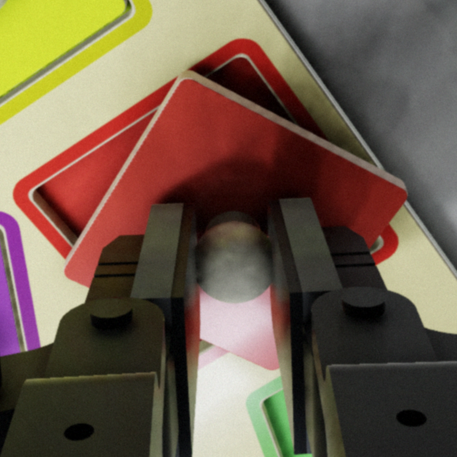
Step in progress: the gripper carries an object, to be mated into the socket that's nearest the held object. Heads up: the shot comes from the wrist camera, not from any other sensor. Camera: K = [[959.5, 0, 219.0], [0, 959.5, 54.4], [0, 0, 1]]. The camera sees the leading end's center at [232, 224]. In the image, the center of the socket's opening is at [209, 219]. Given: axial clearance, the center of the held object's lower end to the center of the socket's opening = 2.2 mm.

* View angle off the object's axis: 33 deg
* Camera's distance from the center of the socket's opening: 16.5 cm
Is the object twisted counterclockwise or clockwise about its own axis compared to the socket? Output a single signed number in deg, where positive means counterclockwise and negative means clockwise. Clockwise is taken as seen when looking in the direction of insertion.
+25
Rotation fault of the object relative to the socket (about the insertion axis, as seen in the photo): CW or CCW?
CCW
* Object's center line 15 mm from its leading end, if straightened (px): [237, 275]
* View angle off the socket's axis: 31 deg
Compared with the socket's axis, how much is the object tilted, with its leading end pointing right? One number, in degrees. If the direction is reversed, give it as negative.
+1
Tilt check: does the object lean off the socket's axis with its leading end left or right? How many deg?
Right, 1 deg
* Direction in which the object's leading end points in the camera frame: [-0.02, -0.39, 0.92]
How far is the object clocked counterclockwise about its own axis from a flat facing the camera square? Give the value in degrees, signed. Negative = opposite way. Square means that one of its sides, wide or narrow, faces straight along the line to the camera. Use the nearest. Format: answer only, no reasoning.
-33
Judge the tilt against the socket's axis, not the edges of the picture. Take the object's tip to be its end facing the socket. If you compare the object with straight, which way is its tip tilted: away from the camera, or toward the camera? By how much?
Toward the camera, 2 degrees
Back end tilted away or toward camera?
away
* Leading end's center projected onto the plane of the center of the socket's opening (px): [231, 217]
